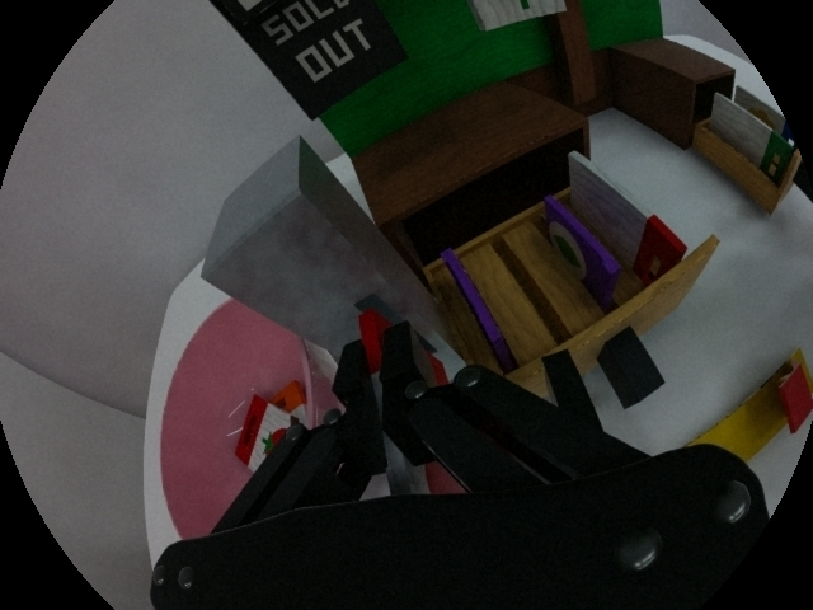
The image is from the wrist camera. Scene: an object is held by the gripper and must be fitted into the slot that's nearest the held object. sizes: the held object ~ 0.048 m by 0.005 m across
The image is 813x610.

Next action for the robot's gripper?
Swing the object's tail end 4 degrees to the right and 2 degrees away from the viewer, pivoting on its leading end. Twist it 3 degrees clockwise, as seen from its tail end. Shift the object 2 mm toward the viewer. Then push it straight in.

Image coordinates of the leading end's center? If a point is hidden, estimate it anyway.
(407, 343)

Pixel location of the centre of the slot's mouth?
(404, 332)

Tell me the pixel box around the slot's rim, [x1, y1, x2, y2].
[353, 292, 438, 358]

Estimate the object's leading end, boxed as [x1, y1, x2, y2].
[357, 307, 442, 367]

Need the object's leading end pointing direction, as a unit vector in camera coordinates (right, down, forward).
[-0.22, -0.75, 0.62]

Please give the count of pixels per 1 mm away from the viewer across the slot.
1.5

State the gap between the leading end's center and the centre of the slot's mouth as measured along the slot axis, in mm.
3

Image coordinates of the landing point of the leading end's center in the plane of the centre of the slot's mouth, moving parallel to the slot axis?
(404, 335)
